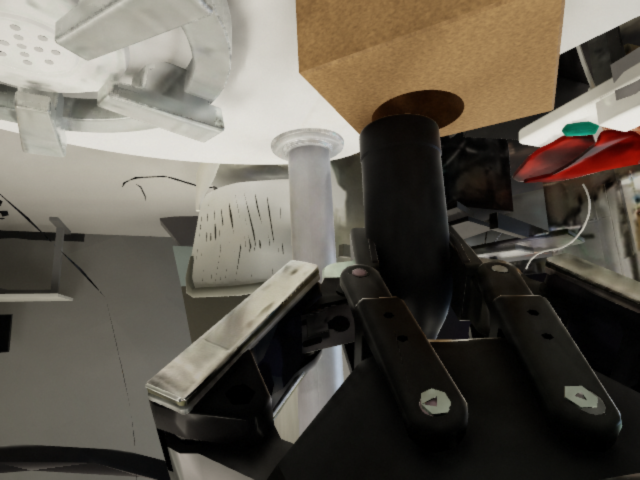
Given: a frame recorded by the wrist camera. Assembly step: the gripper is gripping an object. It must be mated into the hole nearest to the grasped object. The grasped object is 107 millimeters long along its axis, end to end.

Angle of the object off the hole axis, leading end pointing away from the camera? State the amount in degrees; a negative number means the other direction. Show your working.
If it were straight, the object would be seen about 65° from end-on
It's seen about 65° from end-on
Its back end leans 65 - 65 = 0°
Final answer: 0
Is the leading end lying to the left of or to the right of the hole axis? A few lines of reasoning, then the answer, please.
Leading end at (398, 130), hole at (416, 115)
Gap along the axis ≈ 0.7 mm
Pushed straight in, it lands at (398, 129)
Its miss has a component of 20.3 px to the left
Scale that way ≈ 2.62 px/mm
Offset = 20.3 / 2.62 = 7.7 mm
Final answer: left
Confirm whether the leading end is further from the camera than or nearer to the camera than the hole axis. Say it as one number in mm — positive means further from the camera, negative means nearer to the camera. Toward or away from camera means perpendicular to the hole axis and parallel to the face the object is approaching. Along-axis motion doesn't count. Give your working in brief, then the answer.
Leading end at (398, 130), hole at (416, 115)
Gap along the axis ≈ 0.7 mm
Pushed straight in, it lands at (398, 129)
Its miss has a component of 10.8 px further from the camera
Scale that way ≈ 1.14 px/mm
Offset = 10.8 / 1.14 = 9.5 mm
Final answer: 9.5
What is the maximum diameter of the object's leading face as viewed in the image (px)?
79
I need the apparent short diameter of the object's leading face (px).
35
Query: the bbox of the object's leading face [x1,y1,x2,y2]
[359, 111, 438, 147]
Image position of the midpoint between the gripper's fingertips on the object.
(400, 246)
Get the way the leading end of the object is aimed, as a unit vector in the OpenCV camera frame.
[-0.03, -0.98, 0.19]
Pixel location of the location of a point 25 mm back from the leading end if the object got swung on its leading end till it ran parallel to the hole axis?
(403, 189)
